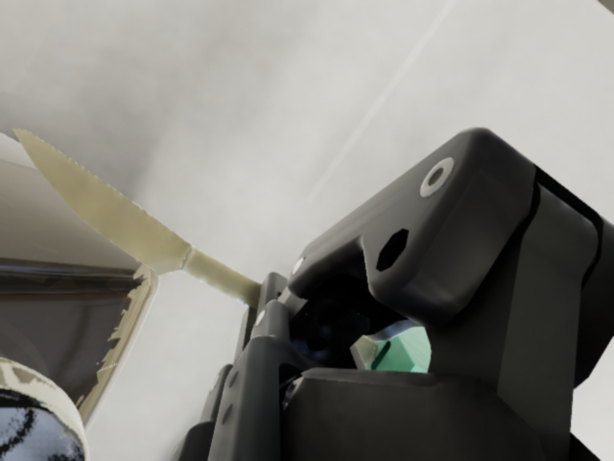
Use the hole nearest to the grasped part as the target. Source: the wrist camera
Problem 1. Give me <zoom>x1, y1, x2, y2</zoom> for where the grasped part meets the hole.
<zoom>320, 310, 420, 410</zoom>
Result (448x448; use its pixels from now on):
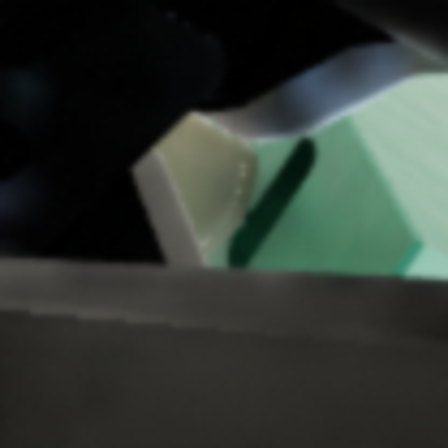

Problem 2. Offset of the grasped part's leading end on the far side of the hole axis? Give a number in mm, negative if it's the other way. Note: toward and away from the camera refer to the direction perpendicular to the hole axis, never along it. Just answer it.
1.9

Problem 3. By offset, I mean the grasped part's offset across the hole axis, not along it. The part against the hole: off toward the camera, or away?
away

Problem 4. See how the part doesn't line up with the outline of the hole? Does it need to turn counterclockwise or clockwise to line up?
clockwise

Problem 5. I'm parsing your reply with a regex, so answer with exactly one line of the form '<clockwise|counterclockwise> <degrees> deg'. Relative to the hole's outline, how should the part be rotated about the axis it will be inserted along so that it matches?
clockwise 12 deg

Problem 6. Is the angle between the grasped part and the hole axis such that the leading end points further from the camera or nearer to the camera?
further

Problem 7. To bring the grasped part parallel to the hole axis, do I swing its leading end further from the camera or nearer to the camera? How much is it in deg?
nearer, 7 degrees
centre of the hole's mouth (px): [271, 205]
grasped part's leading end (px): [241, 214]
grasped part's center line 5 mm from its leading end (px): [196, 189]
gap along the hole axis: 1.3 mm
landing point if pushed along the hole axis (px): [253, 221]
